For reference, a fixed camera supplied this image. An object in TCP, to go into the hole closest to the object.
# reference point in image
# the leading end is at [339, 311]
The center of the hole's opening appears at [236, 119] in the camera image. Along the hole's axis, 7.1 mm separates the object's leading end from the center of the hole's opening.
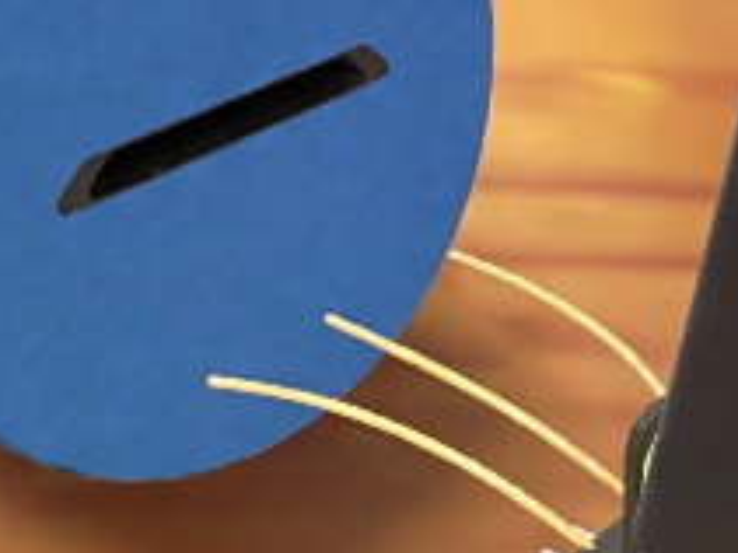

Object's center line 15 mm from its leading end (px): [501, 387]
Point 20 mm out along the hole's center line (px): [459, 200]
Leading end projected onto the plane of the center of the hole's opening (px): [270, 280]
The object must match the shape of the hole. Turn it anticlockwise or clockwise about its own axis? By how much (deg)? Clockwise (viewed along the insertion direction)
1 deg anticlockwise
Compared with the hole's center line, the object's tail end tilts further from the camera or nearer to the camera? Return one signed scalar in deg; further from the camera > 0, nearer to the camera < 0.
0
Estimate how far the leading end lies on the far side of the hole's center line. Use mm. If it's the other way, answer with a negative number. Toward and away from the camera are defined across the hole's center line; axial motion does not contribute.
7.9
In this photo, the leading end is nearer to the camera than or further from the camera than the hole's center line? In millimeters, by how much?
7.9 mm further
